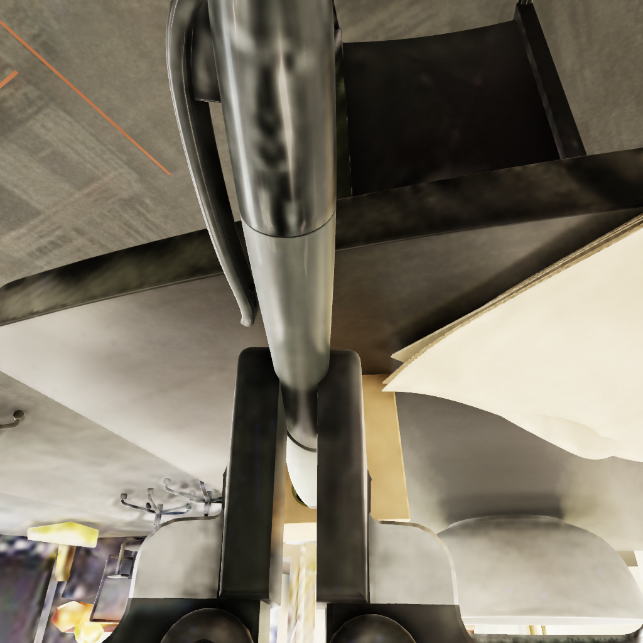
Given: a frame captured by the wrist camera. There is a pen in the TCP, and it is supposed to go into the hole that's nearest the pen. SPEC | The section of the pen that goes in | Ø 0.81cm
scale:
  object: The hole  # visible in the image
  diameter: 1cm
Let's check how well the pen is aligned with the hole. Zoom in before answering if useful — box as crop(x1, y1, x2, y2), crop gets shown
crop(230, 430, 380, 580)
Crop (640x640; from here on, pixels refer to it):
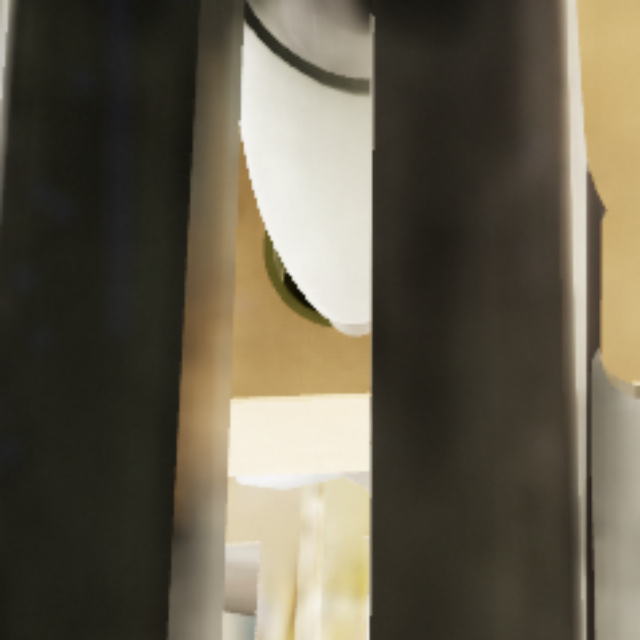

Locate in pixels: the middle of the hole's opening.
[343, 244]

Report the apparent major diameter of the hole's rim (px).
143

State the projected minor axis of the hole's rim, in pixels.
138

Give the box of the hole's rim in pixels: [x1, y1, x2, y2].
[273, 174, 413, 317]

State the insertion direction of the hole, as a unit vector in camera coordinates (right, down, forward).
[0.01, 0.54, 0.84]

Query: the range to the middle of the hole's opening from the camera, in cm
16.2 cm

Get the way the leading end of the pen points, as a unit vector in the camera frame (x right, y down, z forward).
[0.01, 0.58, 0.82]

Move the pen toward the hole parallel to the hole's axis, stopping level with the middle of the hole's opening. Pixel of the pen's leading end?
[358, 326]

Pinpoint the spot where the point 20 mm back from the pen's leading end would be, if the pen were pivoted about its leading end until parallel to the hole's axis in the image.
[349, 230]

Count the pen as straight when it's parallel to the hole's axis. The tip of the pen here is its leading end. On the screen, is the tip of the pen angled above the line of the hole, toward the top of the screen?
No

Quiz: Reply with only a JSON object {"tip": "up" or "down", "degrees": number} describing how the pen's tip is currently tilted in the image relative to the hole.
{"tip": "down", "degrees": 3.0}

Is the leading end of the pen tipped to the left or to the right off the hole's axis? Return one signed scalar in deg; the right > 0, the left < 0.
0.2

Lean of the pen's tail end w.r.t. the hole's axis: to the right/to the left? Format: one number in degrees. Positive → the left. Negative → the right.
0.2

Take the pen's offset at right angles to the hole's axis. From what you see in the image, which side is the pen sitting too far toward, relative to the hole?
The right

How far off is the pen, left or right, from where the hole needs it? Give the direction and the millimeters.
1 mm right

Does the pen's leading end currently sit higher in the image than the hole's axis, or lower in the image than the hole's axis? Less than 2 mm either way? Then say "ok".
Lower

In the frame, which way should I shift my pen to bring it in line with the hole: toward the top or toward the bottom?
top
